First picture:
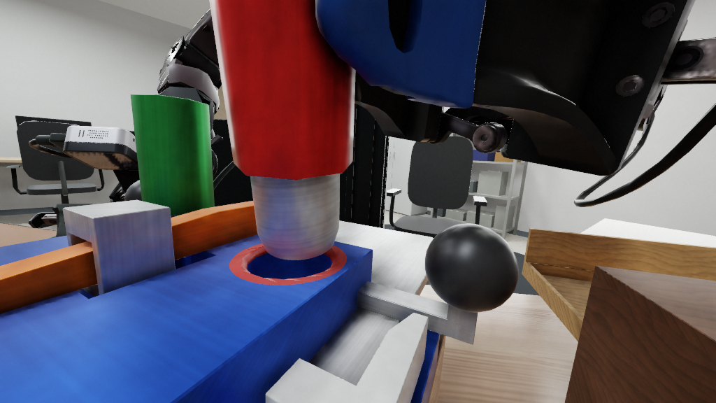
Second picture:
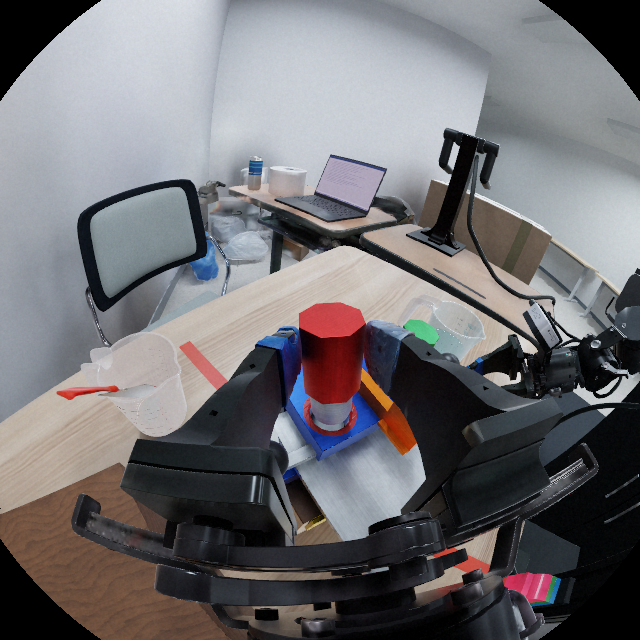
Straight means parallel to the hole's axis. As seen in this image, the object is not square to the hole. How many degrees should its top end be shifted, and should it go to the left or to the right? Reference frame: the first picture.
3 degrees, to the right
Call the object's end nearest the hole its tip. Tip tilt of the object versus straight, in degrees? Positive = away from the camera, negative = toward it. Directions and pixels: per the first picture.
+12°
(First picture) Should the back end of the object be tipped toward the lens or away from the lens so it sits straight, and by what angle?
Away from the lens, 12°
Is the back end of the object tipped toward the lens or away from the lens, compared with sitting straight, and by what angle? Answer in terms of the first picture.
Toward the lens, 12°
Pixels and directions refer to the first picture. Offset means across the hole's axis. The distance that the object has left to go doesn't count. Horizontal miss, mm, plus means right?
3 mm
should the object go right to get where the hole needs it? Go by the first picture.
no
